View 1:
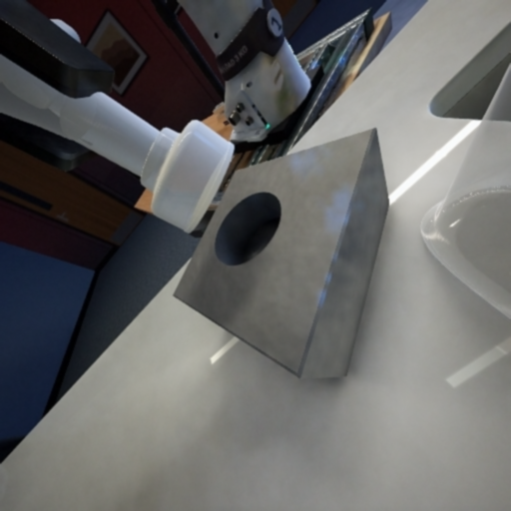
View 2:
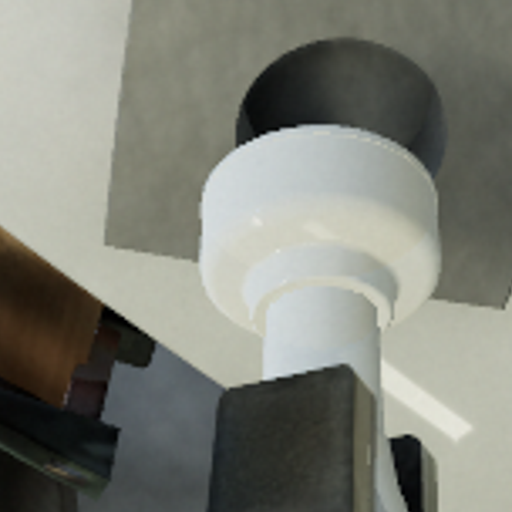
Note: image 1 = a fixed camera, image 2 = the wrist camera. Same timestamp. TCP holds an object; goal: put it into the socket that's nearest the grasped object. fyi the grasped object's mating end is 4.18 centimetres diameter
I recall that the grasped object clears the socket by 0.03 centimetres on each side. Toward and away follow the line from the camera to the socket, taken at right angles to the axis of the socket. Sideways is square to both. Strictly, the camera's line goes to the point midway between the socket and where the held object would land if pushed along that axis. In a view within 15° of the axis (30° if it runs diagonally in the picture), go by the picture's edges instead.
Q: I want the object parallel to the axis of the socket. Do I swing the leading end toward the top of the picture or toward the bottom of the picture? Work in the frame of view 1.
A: down
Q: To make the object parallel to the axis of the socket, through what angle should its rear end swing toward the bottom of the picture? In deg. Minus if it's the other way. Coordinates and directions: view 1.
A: -11
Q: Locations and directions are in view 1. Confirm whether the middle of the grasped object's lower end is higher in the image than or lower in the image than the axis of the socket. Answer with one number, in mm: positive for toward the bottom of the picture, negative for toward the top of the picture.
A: -2.3
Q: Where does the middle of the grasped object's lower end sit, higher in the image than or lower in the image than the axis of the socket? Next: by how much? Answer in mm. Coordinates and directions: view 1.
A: 2.3 mm higher
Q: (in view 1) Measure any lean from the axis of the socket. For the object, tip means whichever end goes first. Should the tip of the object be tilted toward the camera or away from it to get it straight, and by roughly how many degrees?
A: Away from the camera, 14°
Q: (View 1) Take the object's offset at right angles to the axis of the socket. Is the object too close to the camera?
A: No.
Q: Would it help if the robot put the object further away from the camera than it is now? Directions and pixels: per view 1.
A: No
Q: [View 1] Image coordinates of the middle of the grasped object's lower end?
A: [209, 190]
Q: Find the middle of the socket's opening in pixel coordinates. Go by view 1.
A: [244, 226]
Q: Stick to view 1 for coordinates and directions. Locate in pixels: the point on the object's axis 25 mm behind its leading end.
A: [148, 154]
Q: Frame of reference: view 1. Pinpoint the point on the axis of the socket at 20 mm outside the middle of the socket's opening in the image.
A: [214, 202]
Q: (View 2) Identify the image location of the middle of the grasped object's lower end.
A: [319, 210]
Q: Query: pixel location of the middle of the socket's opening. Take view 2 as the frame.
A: [342, 138]
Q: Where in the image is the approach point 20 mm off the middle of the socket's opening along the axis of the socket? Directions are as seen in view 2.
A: [346, 188]
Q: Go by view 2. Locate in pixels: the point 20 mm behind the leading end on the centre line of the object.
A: [321, 302]
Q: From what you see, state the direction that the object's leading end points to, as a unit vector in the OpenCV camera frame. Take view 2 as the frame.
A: [-0.03, -0.73, 0.68]
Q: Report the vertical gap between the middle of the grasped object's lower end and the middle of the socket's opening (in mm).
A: 23.1
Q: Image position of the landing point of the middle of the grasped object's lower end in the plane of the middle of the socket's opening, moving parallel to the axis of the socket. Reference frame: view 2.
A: [317, 150]
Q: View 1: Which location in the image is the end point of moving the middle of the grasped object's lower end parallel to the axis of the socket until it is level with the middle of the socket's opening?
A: [243, 219]
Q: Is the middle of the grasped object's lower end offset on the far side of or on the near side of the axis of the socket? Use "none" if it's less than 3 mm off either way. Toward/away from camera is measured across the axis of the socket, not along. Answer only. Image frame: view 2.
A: none
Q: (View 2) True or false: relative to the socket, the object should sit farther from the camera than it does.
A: False
